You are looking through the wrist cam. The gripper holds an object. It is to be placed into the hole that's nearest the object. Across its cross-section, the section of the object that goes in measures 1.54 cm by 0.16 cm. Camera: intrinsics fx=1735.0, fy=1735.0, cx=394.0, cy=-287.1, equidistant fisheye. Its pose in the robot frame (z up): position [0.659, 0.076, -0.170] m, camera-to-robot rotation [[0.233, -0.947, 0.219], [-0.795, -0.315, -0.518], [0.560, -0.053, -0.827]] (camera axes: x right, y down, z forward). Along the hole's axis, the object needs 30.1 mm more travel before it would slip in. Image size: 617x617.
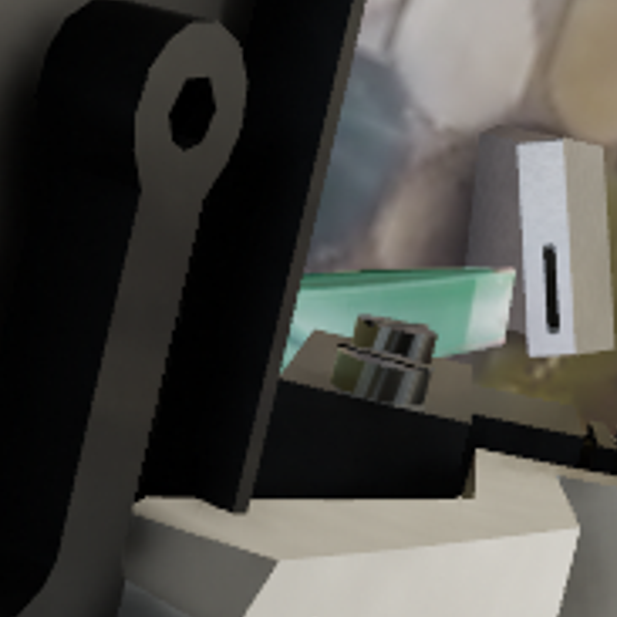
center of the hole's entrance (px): (551, 289)
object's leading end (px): (506, 306)
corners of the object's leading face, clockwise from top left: (509, 266), (516, 268), (503, 345), (496, 344)
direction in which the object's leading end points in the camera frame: [0.45, 0.27, 0.85]
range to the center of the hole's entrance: 36.1 cm
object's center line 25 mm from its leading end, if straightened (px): (459, 308)
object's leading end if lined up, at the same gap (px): (502, 290)
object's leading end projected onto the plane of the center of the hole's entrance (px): (554, 303)
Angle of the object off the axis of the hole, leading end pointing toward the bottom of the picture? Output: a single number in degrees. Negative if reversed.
-1
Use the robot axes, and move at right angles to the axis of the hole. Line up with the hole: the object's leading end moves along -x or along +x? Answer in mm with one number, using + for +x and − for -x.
2.7
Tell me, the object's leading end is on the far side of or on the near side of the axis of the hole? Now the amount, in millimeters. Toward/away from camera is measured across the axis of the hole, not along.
0.7 mm to the near side
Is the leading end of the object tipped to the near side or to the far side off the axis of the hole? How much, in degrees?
4° to the near side
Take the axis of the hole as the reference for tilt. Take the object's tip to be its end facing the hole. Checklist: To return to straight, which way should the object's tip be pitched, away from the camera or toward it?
The tip should be pitched 4° away from the camera.
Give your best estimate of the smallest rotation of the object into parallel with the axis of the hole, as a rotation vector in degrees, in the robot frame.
[4, 1, -2]
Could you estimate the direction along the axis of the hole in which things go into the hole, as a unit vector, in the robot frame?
[0.00, -0.85, -0.52]
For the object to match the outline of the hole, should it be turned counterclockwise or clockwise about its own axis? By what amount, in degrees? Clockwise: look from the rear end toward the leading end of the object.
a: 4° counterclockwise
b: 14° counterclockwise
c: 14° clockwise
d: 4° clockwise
b
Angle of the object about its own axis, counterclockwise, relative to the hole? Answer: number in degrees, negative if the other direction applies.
-14
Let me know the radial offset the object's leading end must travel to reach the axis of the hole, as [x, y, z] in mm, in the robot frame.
[2.7, 0.8, -1.3]
